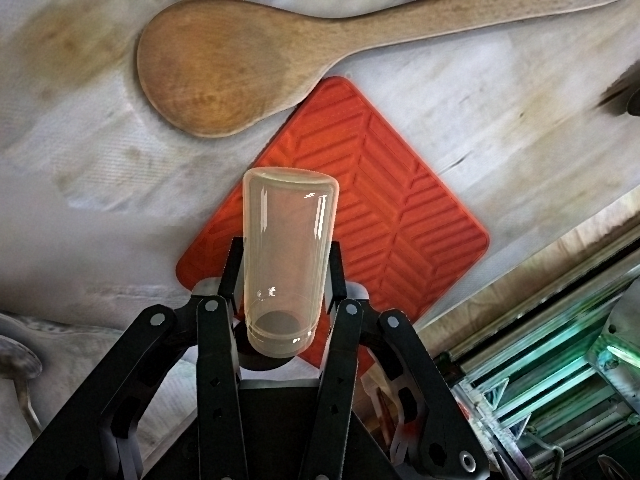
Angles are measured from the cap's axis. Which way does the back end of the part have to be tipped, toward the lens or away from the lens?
Away from the lens
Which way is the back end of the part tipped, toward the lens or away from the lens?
Toward the lens
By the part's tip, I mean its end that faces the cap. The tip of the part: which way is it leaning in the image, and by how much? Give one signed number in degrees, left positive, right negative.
5°
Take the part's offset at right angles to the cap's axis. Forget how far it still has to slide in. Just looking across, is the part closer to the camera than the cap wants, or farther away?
closer
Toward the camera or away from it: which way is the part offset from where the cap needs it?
Toward
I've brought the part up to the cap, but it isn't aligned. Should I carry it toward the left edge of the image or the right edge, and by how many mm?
The left edge, 11 mm
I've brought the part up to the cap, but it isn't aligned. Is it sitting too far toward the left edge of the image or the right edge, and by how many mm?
The right edge, 11 mm
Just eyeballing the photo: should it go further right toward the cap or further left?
It should go further left.
